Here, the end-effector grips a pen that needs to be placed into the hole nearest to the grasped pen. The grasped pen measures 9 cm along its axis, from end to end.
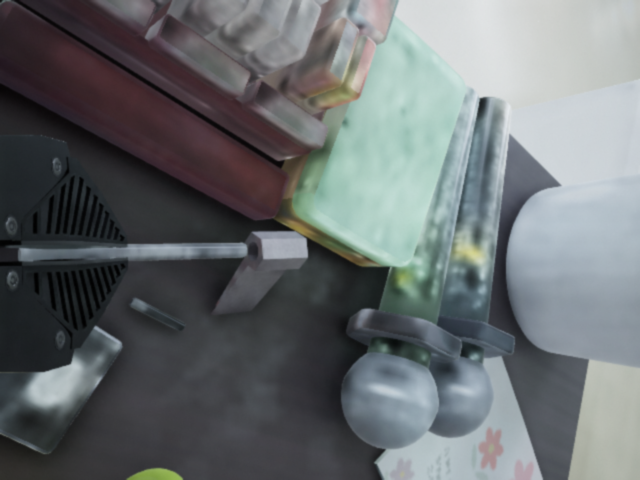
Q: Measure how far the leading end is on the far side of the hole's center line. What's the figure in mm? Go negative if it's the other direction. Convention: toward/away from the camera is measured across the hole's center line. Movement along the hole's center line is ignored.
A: -3.1
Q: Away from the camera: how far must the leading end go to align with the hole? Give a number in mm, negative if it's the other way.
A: 3.1
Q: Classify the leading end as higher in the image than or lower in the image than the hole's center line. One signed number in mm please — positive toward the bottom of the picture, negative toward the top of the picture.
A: -0.7
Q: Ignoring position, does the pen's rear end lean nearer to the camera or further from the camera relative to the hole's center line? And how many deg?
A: nearer, 0.5 deg
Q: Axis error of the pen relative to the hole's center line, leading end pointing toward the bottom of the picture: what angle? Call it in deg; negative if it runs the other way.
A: 0.4
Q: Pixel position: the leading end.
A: [244, 250]
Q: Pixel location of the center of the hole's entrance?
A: [253, 251]
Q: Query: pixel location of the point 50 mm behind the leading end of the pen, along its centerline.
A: [134, 252]
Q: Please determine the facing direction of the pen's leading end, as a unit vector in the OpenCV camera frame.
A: [0.77, -0.01, 0.64]
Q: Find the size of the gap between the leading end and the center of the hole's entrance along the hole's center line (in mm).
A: 6.5 mm
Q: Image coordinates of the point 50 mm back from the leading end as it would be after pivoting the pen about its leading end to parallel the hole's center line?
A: [133, 253]
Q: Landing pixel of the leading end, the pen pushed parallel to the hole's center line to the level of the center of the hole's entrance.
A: [256, 249]
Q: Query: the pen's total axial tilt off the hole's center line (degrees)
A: 0.6 deg
